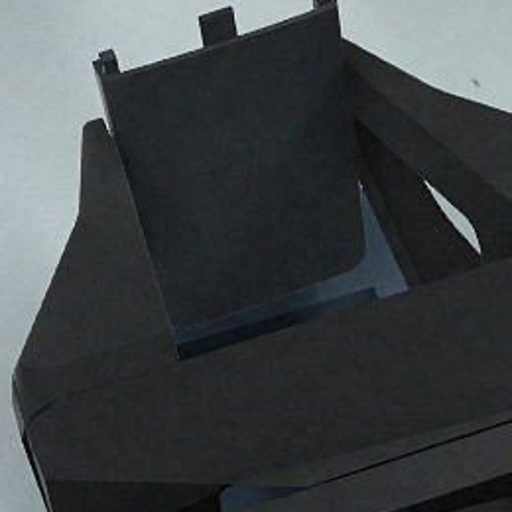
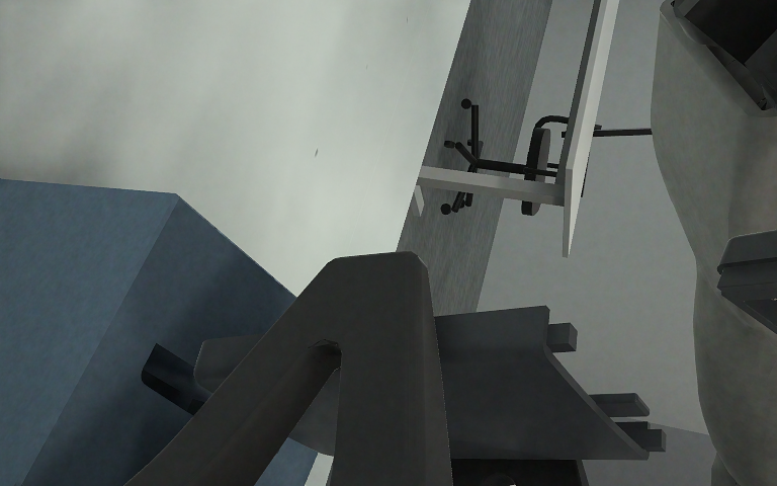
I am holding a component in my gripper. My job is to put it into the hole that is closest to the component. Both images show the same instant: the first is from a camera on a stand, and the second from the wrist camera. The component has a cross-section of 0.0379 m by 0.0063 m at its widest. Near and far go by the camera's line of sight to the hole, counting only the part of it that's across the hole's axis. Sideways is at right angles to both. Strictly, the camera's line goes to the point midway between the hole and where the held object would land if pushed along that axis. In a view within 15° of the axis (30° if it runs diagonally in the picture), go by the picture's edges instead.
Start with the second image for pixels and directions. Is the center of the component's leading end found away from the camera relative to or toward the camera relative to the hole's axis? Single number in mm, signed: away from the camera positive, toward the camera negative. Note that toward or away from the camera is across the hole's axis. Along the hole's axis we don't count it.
-2.2
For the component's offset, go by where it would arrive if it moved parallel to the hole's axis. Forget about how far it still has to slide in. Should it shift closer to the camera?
No
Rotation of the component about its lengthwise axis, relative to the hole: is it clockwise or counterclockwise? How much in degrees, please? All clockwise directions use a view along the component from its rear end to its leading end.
0°
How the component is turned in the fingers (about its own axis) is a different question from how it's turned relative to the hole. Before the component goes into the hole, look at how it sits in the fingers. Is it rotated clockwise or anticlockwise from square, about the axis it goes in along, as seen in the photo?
It's rotated anticlockwise from square.
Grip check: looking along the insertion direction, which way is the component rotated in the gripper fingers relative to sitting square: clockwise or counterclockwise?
Counterclockwise
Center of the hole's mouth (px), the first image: (281, 331)
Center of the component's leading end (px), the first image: (266, 293)
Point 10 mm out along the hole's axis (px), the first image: (282, 301)
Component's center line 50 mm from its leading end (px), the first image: (224, 72)
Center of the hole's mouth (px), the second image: (220, 407)
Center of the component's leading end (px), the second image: (264, 407)
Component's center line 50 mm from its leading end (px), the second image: (547, 397)
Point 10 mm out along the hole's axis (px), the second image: (261, 420)
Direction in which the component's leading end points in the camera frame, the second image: [-0.83, 0.14, 0.54]
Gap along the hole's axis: 11.5 mm
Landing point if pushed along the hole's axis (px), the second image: (216, 393)
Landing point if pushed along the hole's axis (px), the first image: (264, 327)
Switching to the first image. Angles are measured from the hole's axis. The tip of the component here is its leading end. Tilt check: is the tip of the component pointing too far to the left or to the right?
right
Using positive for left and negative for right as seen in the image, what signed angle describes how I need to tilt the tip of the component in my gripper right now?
9°
